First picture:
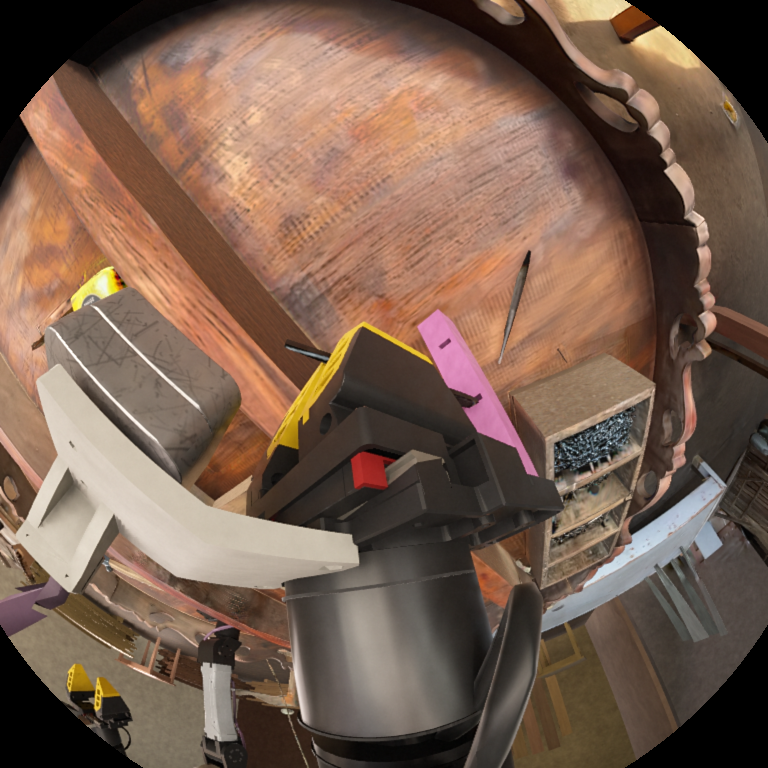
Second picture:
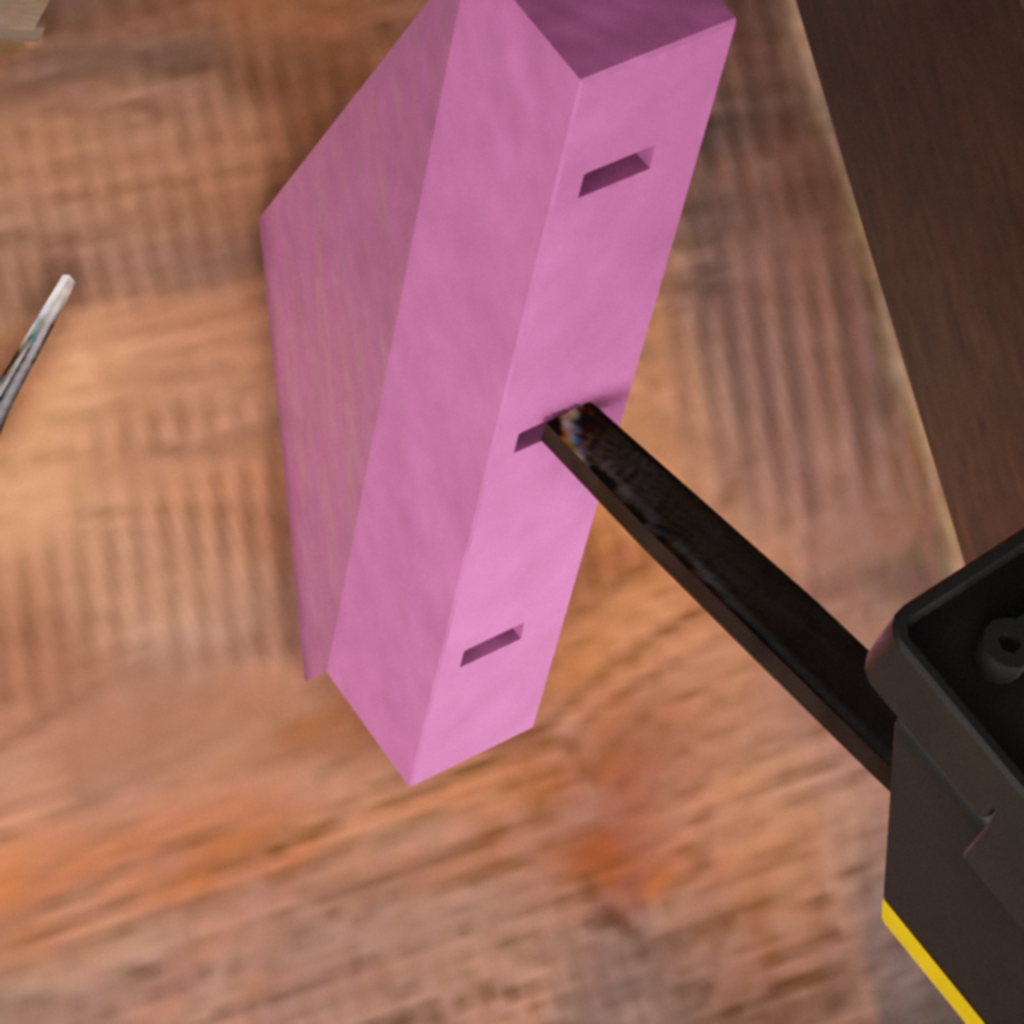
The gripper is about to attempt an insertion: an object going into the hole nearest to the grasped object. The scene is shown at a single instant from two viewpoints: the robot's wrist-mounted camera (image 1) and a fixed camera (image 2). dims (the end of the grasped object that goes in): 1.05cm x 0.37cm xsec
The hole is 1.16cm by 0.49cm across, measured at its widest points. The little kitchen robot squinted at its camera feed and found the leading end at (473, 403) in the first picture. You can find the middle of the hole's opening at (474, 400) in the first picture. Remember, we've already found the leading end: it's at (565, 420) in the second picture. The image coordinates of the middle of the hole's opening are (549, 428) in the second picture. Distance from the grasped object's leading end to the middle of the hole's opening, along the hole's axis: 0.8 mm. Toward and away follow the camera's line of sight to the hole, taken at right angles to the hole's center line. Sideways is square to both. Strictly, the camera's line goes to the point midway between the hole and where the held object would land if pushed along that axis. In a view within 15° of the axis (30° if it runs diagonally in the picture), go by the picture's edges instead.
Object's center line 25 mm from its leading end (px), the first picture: (452, 397)

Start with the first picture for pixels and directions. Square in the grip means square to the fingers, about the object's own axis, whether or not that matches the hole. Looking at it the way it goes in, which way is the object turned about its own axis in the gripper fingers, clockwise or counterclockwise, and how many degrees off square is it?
8° clockwise

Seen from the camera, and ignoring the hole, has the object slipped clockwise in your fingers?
Yes
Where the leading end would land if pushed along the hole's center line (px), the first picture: (473, 403)
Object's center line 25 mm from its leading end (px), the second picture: (683, 534)
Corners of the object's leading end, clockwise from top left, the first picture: (467, 404), (477, 398), (479, 402), (469, 408)
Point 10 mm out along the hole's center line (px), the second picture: (588, 478)

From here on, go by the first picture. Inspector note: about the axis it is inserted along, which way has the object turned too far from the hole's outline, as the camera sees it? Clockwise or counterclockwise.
clockwise

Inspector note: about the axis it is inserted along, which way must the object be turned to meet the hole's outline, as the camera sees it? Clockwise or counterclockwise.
counterclockwise
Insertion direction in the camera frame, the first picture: [0.66, 0.29, 0.69]

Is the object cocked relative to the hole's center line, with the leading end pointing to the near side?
Yes

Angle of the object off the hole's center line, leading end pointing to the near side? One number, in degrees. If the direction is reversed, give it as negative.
2
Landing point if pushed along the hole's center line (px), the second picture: (562, 416)

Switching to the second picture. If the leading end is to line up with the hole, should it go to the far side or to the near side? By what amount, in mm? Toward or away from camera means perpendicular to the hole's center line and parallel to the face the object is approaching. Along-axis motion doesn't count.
0.7 mm to the far side

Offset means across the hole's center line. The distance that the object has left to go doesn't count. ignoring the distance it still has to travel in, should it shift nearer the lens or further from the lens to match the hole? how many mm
further from the lens, 0.7 mm

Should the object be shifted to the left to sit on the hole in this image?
Yes
